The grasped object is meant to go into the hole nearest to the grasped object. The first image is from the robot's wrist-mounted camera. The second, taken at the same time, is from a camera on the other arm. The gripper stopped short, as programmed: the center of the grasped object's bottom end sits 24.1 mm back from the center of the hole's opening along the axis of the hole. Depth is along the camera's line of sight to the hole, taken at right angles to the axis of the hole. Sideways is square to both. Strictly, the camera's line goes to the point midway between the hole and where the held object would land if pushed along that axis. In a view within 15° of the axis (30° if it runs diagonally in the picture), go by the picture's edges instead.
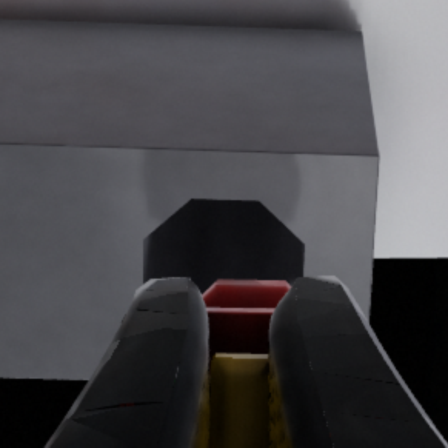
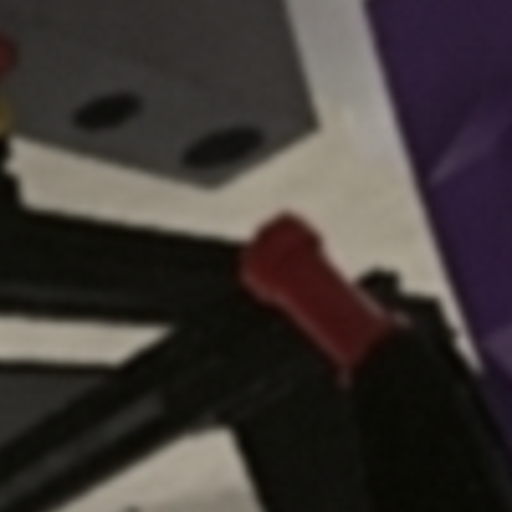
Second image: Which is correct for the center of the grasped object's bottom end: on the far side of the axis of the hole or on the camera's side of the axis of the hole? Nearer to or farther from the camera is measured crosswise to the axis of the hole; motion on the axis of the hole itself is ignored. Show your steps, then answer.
The second image: leading end at (270, 243), hole at (223, 148)
The first image: leading end at (249, 362), hole at (223, 271)
Let g be the gap along the axis, d the offset away from the second image's camera, and s the offset to the right in the second image
s ≈ 4.3 mm
In the second image it looks 23.3 mm out along the axis: 0.94 g + 0.35 d = 23.3
In the first image it looks 4.0 mm across the axis (right is positive): 0.89 d + 0.45 s = 4.0
Solving: g = 23.9 mm, d = 2.3 mm
=> far side
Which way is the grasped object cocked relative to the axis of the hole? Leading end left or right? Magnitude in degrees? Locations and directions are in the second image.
24 deg left
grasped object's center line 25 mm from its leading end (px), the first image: (246, 396)
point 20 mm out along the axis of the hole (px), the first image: (215, 360)
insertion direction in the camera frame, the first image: [-0.01, -0.32, 0.95]
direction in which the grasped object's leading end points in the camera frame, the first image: [-0.02, 0.16, 0.99]
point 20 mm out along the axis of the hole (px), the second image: (247, 229)
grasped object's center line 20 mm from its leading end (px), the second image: (324, 300)
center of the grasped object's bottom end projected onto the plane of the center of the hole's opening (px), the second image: (241, 146)
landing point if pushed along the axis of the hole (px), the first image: (254, 254)
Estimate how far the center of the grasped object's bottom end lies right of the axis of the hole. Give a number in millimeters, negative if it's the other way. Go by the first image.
4.0
